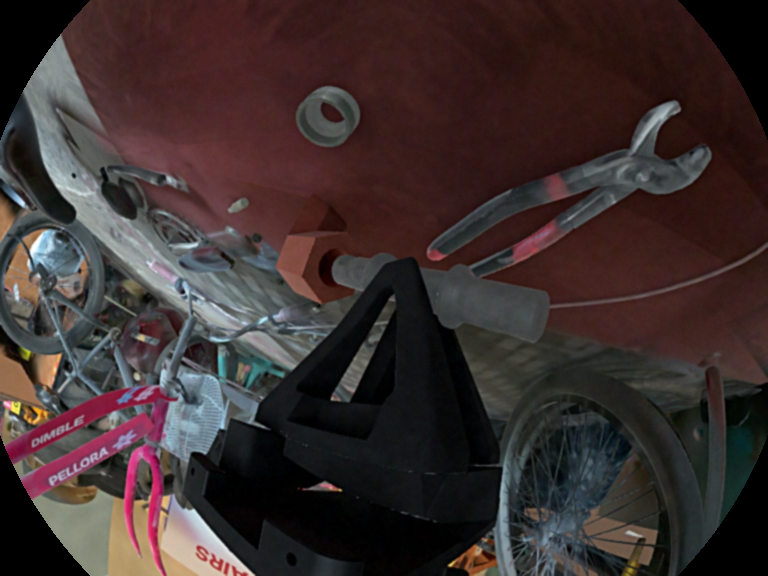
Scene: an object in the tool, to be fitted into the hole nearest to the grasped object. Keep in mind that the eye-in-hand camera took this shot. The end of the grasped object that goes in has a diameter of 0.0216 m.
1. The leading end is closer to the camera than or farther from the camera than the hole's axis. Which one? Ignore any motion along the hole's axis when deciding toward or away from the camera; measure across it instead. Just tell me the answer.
Closer

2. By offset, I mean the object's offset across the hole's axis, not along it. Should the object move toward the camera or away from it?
away
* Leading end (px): (343, 269)
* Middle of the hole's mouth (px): (335, 268)
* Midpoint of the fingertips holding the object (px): (411, 273)
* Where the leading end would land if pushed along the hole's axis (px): (322, 264)
